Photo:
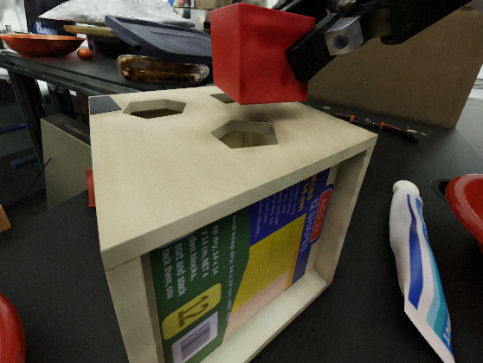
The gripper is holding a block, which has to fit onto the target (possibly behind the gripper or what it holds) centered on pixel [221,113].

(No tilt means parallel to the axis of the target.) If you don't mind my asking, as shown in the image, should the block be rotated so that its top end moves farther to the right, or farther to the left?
Its top end should move 3° farther to the left.
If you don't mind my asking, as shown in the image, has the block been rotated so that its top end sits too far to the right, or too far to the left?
Its top end sits 3° too far to the right.
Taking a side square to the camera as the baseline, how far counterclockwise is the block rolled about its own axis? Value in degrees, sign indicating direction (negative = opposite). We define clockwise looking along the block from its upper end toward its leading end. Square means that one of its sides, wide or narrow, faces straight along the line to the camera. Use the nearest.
31
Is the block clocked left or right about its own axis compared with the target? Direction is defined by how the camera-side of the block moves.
left
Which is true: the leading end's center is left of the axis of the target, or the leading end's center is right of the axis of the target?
right
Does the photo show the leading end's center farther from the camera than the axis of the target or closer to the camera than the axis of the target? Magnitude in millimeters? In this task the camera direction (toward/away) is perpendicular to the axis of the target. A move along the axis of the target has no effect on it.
farther, 4.0 mm
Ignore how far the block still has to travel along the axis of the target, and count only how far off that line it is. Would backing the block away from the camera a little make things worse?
Yes
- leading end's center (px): (257, 92)
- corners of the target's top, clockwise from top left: (86, 96), (249, 82), (381, 133), (98, 253)
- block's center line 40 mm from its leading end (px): (265, 28)
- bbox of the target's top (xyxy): [86, 82, 381, 253]
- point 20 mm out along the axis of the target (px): (222, 84)
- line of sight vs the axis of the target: 69 deg
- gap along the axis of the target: 14.4 mm
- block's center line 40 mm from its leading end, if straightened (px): (262, 27)
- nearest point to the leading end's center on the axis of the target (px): (221, 92)
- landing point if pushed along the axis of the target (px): (256, 113)
